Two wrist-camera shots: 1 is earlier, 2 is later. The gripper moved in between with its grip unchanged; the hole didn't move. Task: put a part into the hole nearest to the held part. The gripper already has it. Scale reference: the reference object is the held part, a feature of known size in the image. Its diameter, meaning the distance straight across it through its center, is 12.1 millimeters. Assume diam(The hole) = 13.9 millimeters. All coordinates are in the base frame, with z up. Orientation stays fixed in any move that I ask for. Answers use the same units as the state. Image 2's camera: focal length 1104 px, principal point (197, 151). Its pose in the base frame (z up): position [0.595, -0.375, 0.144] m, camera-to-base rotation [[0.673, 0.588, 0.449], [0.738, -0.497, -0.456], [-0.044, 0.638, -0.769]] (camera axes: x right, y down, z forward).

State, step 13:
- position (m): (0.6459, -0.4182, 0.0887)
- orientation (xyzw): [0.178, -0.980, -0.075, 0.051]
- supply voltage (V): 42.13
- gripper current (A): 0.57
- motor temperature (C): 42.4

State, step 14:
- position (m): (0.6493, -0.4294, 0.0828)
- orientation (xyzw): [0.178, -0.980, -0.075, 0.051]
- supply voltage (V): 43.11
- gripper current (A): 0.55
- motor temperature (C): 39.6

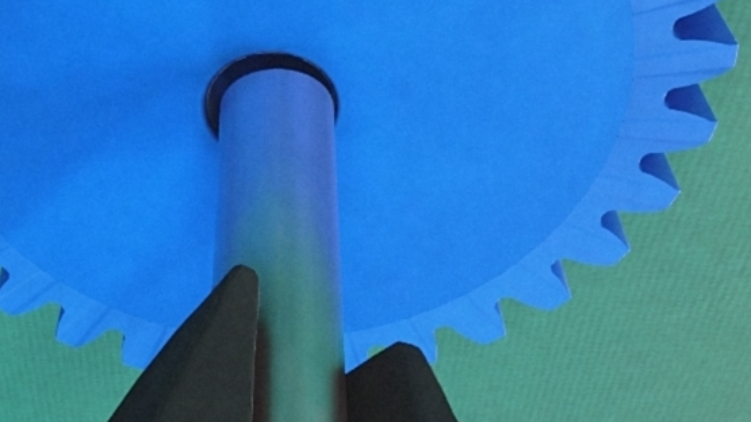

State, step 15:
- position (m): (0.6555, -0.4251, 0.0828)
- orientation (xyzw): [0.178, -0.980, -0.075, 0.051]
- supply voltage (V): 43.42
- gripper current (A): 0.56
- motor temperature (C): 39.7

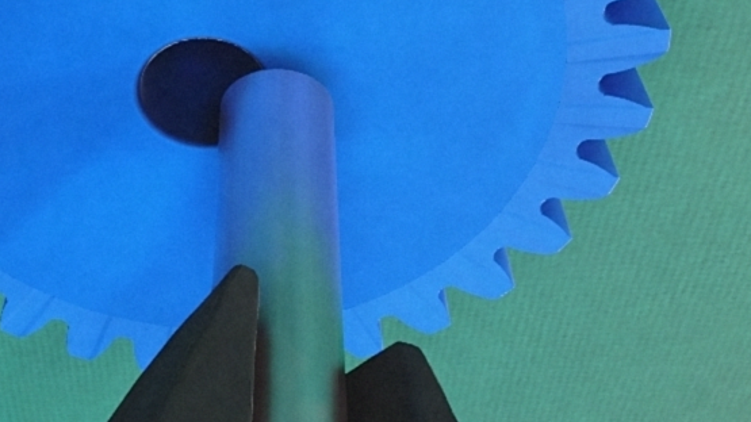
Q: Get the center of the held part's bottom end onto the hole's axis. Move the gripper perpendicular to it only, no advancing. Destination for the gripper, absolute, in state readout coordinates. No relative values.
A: (0.6502, -0.4310, 0.0828)
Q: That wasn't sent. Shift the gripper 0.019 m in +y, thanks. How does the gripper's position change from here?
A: (0.0000, 0.0190, 0.0000)
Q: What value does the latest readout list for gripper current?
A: 0.56 A
